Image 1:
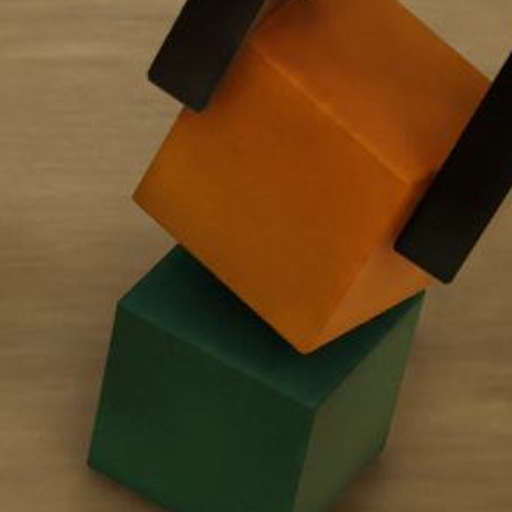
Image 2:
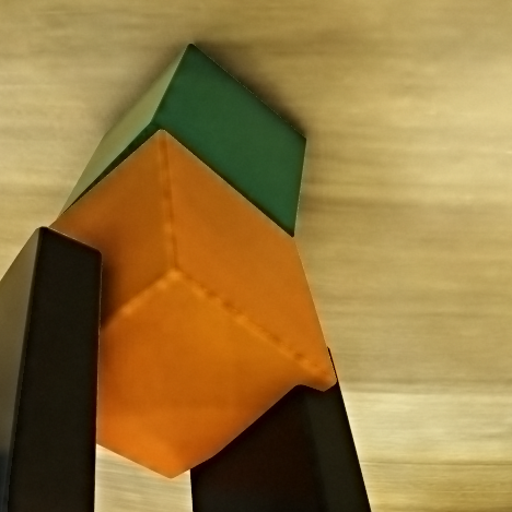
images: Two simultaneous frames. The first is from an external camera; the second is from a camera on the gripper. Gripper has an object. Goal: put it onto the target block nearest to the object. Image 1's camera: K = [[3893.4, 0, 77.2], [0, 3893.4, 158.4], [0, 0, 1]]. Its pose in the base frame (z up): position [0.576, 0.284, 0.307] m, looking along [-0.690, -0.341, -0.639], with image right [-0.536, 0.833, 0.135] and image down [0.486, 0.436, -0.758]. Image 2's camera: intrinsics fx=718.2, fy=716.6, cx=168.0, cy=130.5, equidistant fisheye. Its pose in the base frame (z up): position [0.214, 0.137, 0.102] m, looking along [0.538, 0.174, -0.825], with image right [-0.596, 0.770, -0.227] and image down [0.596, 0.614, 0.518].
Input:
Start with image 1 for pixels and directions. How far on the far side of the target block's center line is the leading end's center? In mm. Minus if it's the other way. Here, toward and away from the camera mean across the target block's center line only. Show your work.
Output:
Image 1: leading end at x=281, y=244, target block at x=273, y=293
Image 2: leading end at x=161, y=244, target block at x=168, y=232
Let g be the gap along the axis, d the offset away from image 1's camera, and s the offset to the right in image 1
s ≈ -0.4 mm
In image 1 it looks 5.4 mm out along the axis: 0.75 g + 0.66 d = 5.4
In image 2 it looks 1.9 mm out along the axis: 0.67 g - 0.74 d + 0.01 s = 1.9
Solving: g = 5.3 mm, d = 2.2 mm
Answer: +2.2

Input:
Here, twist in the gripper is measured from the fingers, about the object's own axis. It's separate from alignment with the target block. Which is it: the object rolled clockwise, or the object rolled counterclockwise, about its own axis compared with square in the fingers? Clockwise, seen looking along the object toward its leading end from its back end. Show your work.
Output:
Across its leading end, its midline runs from x=195, y=167 to x=368, y=322
Square in the fingers, that would run from x=182, y=176 to x=380, y=312
So it's rolled about 13° clockwise
Answer: Clockwise

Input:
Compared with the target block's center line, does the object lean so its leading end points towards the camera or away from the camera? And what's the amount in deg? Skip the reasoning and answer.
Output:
Towards, 6°

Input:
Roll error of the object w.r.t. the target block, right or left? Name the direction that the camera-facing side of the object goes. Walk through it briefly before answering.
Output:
Across its leading end, its midline runs from x=195, y=167 to x=368, y=322
Matched to the target block, that would run from x=187, y=172 to x=375, y=316
So it's rolled about 8° left
Answer: Left

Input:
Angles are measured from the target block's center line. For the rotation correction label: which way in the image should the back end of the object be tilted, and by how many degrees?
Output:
Left, 15°

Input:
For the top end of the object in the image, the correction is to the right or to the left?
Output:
left
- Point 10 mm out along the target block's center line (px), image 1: x=289, y=225
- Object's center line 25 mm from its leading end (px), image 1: x=384, y=75
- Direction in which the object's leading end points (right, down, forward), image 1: [-0.41, 0.72, 0.56]
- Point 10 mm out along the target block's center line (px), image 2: x=151, y=279
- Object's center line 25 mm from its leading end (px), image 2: x=172, y=391
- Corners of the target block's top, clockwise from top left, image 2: x=151, y=121, x=297, y=237, x=182, y=320, x=50, y=225
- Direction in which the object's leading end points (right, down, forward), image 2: [-0.06, -0.52, 0.85]
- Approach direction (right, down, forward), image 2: [0.23, -0.52, 0.82]
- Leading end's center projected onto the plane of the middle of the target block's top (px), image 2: x=169, y=220
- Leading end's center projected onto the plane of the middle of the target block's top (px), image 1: x=273, y=279
